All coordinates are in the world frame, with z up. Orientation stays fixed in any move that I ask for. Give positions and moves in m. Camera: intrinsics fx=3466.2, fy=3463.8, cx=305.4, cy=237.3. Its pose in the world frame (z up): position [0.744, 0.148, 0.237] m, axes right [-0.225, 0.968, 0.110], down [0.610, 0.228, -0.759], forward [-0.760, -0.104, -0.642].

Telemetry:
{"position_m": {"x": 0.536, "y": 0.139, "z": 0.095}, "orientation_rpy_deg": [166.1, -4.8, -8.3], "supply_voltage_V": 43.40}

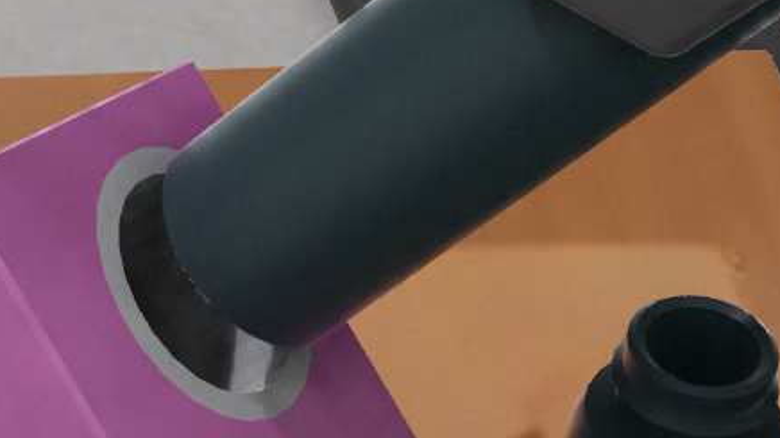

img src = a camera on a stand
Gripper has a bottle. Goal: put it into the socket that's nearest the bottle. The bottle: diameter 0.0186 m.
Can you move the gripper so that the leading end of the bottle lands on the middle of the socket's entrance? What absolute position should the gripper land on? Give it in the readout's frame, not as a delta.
{"x": 0.536, "y": 0.136, "z": 0.091}

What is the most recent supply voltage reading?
43.40 V

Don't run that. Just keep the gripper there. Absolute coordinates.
{"x": 0.536, "y": 0.139, "z": 0.095}
